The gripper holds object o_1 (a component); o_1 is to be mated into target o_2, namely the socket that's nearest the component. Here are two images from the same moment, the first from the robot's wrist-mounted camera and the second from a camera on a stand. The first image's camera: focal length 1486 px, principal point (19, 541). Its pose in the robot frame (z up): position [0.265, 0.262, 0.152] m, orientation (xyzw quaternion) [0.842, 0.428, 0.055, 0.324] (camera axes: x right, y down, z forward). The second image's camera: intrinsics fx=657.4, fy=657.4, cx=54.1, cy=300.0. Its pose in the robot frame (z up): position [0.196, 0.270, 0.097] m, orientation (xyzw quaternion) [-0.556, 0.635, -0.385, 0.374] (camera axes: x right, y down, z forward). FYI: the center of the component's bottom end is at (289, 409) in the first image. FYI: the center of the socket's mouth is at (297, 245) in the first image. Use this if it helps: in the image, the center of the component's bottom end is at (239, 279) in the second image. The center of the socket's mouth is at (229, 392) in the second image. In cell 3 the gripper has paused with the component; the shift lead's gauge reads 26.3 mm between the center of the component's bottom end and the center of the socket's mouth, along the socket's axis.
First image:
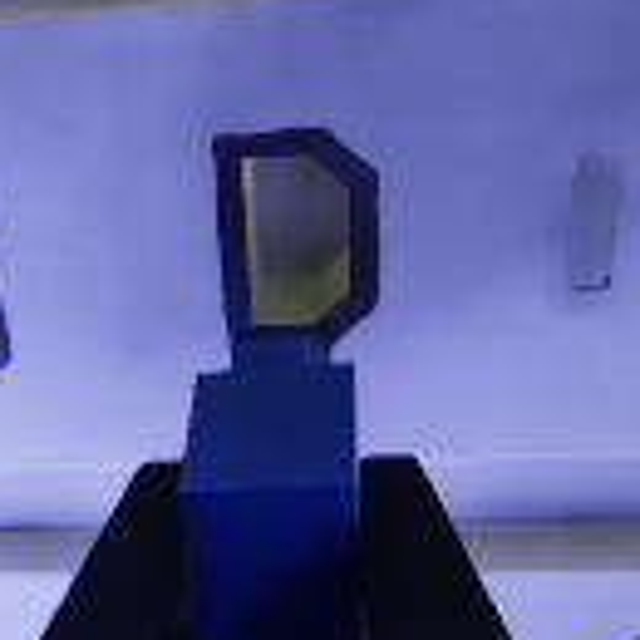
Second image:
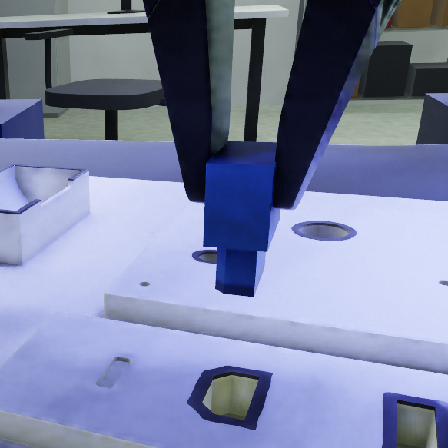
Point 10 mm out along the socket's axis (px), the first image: (293, 291)
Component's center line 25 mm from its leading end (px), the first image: (278, 592)
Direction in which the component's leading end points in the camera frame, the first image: [0.17, -0.60, 0.78]
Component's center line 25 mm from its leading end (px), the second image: (247, 160)
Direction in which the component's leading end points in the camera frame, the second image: [0.05, 0.91, 0.41]
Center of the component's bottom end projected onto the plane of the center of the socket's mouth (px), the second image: (231, 386)
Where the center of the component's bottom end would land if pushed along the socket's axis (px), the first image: (300, 271)
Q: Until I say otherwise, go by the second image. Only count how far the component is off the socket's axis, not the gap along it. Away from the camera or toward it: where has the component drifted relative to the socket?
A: Away from it
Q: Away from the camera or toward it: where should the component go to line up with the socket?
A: Toward it
